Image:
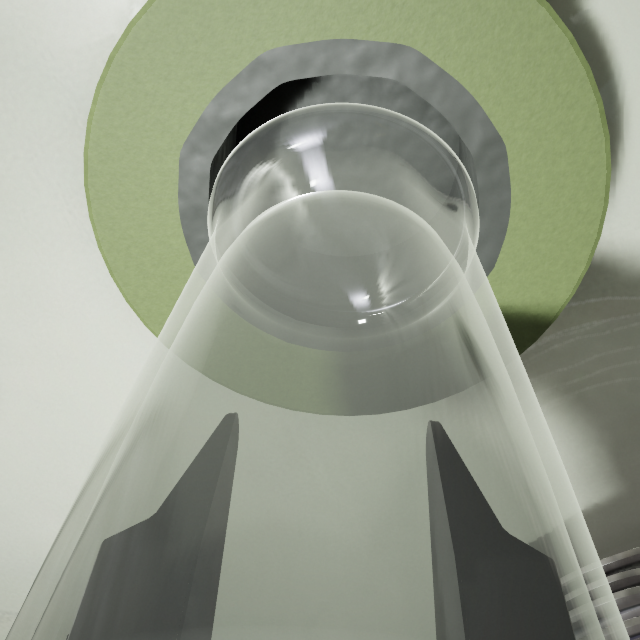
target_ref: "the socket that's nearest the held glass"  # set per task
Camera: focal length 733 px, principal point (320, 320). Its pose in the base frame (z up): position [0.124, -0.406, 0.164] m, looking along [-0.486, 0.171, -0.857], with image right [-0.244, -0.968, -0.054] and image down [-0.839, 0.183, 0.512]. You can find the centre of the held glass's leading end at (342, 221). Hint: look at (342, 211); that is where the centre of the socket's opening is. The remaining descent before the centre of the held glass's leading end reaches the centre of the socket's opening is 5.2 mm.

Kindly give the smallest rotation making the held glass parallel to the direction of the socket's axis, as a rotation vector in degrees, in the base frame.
[3, 12, 0]

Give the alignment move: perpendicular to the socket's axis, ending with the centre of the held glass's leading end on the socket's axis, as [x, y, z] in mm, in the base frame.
[0.1, 0.3, 0.0]

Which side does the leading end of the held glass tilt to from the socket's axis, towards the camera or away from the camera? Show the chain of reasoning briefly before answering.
Leading end at (342, 221)
50 mm back along its center line: (334, 395)
If it were straight, that would be at (333, 347)
The difference has a component of 52.1 px away from the camera
At about 5.09 px/mm, that's 52.1 / 5.09 = 10.2 mm
Its tail end leans asin(10.2 / 50) = 12° that way, so its leading end points towards the camera
=> towards

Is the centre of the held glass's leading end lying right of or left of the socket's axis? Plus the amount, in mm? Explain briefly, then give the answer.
Leading end at (342, 221), socket at (342, 211)
Gap along the axis ≈ 5.2 mm
Pushed straight in, it lands at (343, 211)
Its miss has a component of 1.2 px right
Scale that way ≈ 4.52 px/mm
Offset = 1.2 / 4.52 = 0.3 mm
=> right, 0.3 mm

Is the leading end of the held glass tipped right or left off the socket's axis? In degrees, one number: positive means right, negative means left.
-1

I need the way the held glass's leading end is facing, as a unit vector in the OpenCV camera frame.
[0.05, -0.68, 0.73]
